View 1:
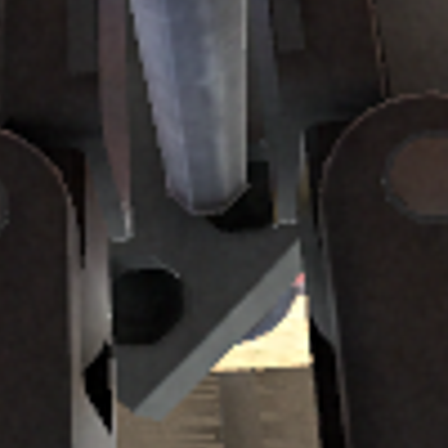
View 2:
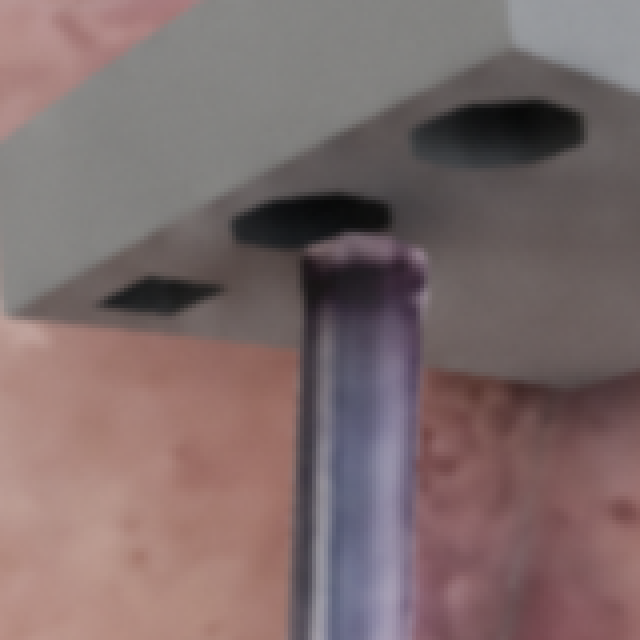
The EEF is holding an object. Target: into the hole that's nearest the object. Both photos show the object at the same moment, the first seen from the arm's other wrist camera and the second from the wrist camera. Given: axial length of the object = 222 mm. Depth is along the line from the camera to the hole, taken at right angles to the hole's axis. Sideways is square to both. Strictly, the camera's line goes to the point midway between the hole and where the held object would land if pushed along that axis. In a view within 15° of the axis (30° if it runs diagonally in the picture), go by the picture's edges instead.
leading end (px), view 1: [206, 180]
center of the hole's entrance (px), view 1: [240, 187]
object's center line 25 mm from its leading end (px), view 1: [201, 135]
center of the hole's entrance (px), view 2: [311, 222]
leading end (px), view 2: [365, 247]
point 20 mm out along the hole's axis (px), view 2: [331, 416]
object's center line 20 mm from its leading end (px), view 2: [357, 442]
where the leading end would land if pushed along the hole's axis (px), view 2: [362, 220]
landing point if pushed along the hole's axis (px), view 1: [209, 184]

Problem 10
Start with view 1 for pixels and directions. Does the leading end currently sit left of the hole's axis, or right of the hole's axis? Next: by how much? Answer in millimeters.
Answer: 4.0 mm left

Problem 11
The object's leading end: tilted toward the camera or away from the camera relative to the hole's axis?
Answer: away

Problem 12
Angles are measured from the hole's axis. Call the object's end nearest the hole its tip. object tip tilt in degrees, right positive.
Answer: -7.1

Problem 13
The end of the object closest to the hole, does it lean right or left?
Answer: It leans left.

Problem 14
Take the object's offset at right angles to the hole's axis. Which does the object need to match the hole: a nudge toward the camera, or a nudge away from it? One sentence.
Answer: It needs a nudge toward the camera.

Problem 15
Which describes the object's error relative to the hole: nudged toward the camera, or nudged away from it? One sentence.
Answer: It's nudged away from the camera.
